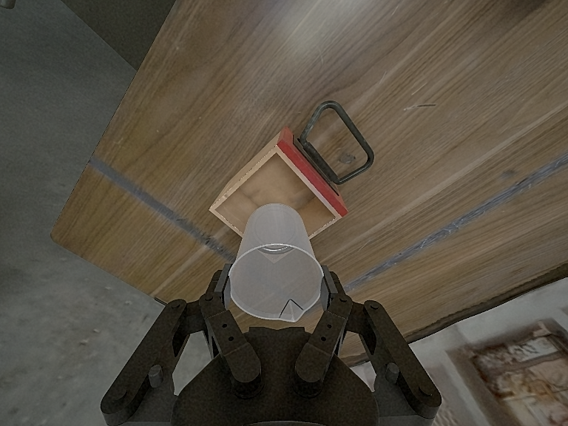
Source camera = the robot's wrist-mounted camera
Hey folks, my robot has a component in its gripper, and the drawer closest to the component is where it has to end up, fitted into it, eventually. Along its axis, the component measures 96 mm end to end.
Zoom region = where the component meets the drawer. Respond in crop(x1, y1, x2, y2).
crop(150, 120, 430, 400)
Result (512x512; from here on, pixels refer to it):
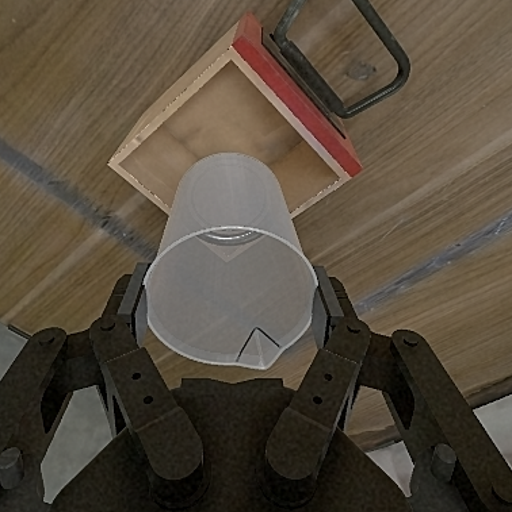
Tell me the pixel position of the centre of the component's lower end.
[229, 197]
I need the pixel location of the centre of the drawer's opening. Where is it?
[229, 171]
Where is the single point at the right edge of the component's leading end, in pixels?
[274, 202]
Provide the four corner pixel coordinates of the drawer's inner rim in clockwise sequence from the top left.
[117, 164], [231, 58], [341, 178], [227, 256]
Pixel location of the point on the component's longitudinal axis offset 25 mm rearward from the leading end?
[229, 217]
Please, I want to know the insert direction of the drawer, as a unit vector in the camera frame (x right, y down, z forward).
[0.04, -0.50, 0.87]
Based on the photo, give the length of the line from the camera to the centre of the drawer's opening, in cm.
25.3 cm
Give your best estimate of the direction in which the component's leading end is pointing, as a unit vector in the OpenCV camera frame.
[-0.05, -0.40, 0.91]
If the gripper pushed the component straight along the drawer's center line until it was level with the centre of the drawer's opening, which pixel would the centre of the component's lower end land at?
[230, 191]
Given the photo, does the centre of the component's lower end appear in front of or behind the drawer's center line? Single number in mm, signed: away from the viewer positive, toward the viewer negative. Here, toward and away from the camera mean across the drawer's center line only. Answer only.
15.1
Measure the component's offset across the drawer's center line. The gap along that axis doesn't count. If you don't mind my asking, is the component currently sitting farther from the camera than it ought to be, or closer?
farther
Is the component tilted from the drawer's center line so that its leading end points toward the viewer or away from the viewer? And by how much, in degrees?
6.8° away
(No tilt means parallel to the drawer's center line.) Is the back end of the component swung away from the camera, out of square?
No
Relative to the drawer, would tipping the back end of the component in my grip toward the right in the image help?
No
